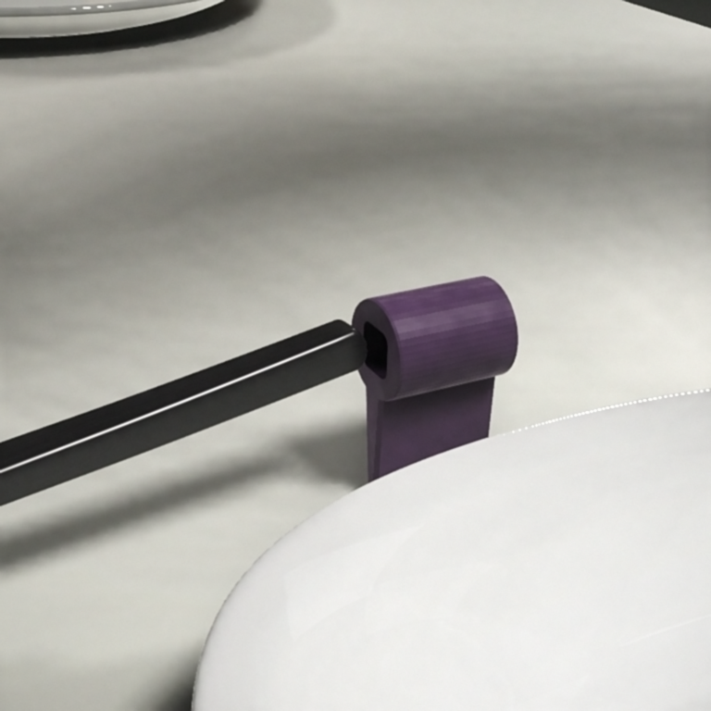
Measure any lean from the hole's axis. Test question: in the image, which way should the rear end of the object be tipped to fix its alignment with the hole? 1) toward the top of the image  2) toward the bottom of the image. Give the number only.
1
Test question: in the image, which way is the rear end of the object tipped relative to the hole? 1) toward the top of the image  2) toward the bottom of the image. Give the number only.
2
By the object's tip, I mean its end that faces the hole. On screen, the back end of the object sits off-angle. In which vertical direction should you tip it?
Up
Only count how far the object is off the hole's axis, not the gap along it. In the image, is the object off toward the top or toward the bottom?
Top
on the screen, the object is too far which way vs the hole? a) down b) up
b
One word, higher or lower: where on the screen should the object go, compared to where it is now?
lower
